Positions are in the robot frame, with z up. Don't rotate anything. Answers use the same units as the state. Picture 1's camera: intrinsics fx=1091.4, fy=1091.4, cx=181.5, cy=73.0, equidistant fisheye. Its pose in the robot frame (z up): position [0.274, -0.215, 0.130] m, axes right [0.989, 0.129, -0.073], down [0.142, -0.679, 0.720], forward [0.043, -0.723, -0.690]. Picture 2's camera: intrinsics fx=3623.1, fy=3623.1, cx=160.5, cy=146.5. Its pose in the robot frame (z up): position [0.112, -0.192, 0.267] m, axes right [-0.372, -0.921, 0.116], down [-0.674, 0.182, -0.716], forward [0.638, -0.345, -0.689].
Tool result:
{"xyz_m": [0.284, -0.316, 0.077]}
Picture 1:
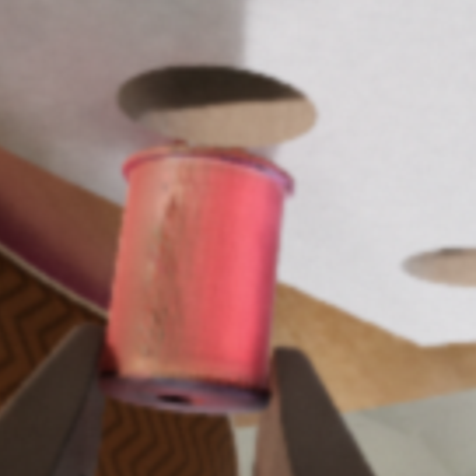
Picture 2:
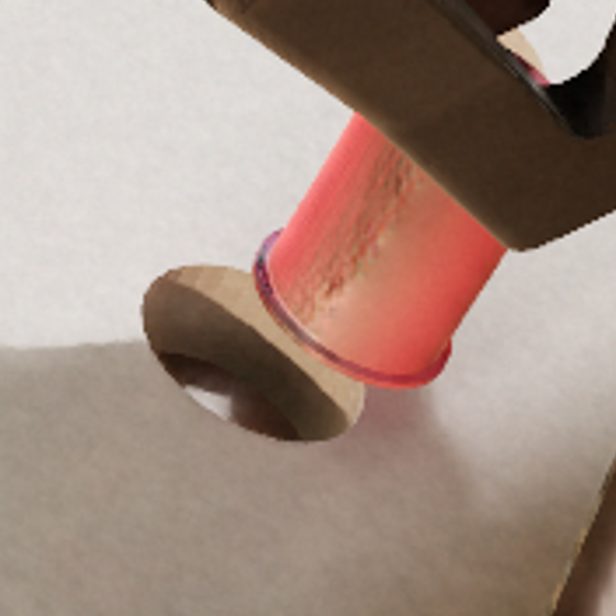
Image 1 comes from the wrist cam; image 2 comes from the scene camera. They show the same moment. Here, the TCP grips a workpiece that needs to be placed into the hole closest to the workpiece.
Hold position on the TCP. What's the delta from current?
[0.000, 0.000, 0.000]
